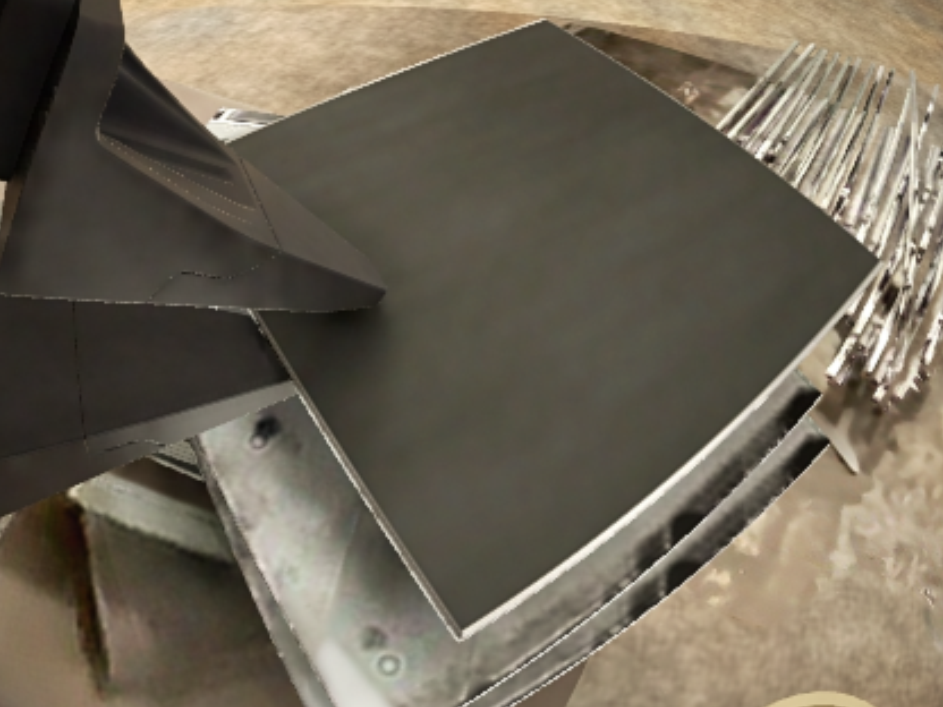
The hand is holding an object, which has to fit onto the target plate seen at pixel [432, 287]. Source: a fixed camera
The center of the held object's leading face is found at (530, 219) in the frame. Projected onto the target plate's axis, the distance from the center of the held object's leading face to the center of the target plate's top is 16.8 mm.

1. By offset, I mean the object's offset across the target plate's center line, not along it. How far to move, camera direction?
8.9 mm toward the camera.
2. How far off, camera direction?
8.9 mm too far from the camera.
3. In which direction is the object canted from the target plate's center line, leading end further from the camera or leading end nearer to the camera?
further
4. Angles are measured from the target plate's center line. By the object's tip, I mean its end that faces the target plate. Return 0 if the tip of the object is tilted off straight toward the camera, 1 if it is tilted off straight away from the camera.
1
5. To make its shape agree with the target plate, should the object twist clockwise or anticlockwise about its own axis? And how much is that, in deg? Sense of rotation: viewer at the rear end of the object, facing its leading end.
0.3° anticlockwise
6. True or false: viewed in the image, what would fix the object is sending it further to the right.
False
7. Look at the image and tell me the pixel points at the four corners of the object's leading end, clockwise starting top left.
(172, 177), (544, 27), (878, 273), (458, 644)
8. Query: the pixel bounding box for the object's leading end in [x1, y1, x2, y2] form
[172, 27, 878, 644]
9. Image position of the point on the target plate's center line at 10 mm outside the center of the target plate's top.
(435, 257)
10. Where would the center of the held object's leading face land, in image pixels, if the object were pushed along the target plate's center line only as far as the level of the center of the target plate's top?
(519, 272)
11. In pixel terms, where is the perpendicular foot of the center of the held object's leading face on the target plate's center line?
(436, 235)
